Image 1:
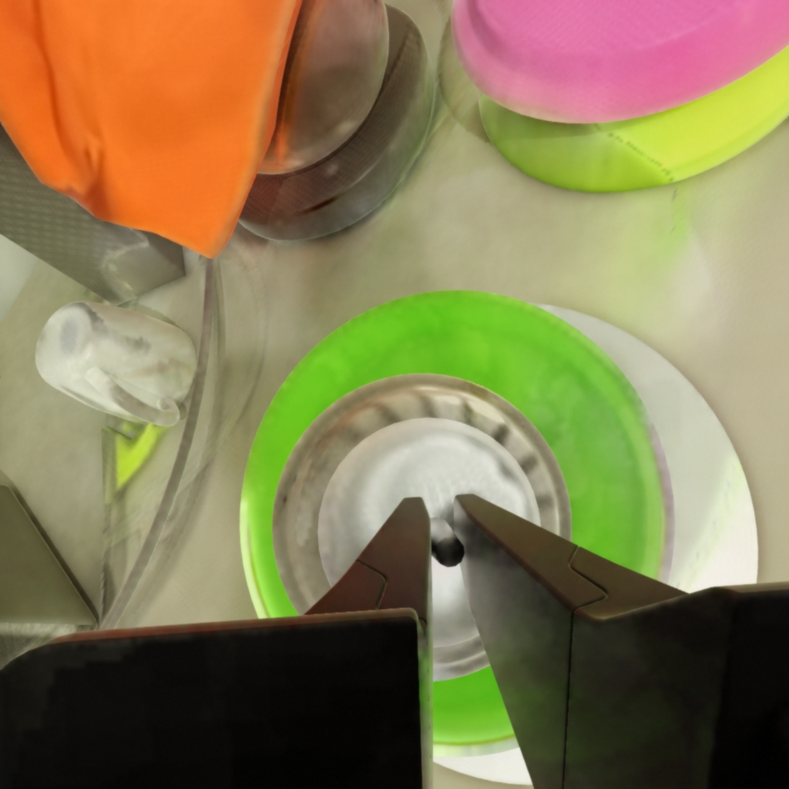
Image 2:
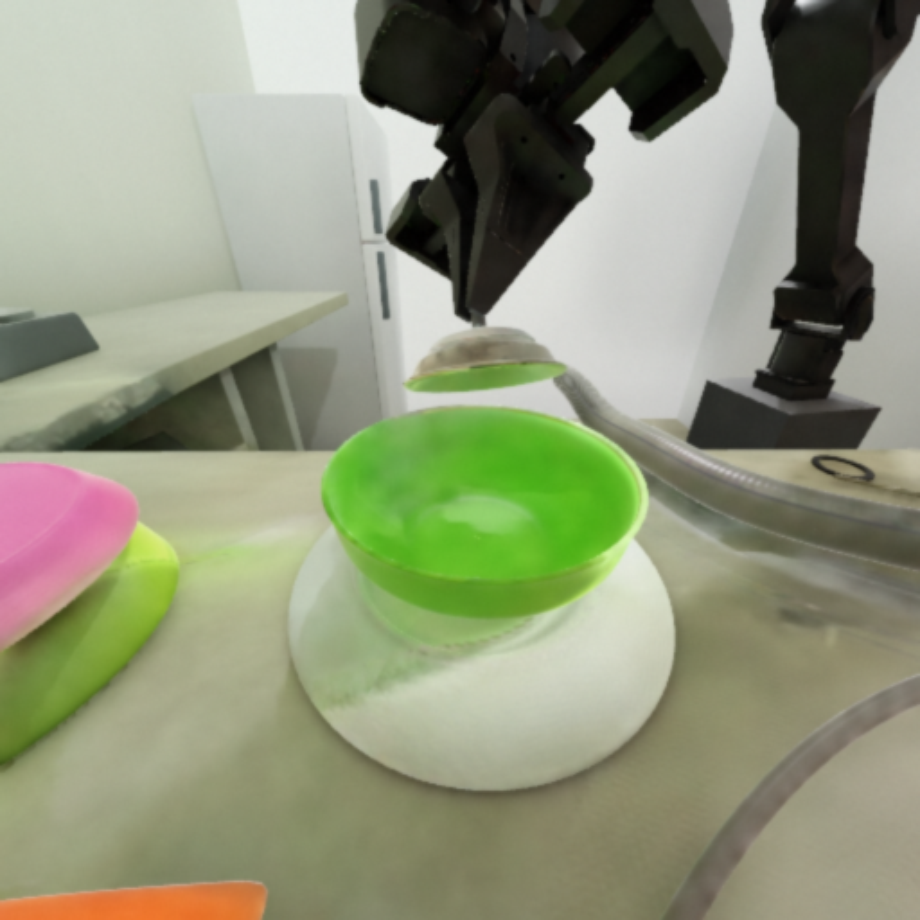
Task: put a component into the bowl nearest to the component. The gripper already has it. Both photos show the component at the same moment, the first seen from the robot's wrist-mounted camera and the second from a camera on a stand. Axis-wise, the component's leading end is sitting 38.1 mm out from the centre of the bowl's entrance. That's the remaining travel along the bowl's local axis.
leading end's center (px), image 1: (423,521)
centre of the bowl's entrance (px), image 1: (420,496)
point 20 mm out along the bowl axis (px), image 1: (399,491)
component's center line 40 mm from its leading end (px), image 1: (445,546)
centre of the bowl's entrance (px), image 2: (481,463)
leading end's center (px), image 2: (484,381)
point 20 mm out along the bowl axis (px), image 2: (483,428)
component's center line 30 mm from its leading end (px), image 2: (478,321)
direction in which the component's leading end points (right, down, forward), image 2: [0.10, 0.99, 0.07]
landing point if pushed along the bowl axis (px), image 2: (481,447)
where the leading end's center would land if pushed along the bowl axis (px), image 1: (460,524)
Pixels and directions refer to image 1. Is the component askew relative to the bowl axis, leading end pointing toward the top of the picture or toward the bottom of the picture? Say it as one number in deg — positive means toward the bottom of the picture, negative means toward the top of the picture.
-4
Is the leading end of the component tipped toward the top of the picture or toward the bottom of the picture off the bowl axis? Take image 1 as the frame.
up
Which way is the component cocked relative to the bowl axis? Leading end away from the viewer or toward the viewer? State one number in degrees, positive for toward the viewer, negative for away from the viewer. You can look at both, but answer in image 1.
-26
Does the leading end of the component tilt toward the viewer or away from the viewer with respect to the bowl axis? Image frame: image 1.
away
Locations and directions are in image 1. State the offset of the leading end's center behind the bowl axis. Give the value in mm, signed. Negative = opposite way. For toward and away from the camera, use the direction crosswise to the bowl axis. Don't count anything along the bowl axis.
-16.1
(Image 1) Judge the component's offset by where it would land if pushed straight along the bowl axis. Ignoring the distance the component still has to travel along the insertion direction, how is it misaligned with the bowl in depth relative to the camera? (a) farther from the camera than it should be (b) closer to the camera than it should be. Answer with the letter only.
b
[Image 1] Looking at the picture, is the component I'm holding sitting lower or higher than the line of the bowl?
lower
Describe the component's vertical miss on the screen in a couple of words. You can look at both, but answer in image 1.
Too far down
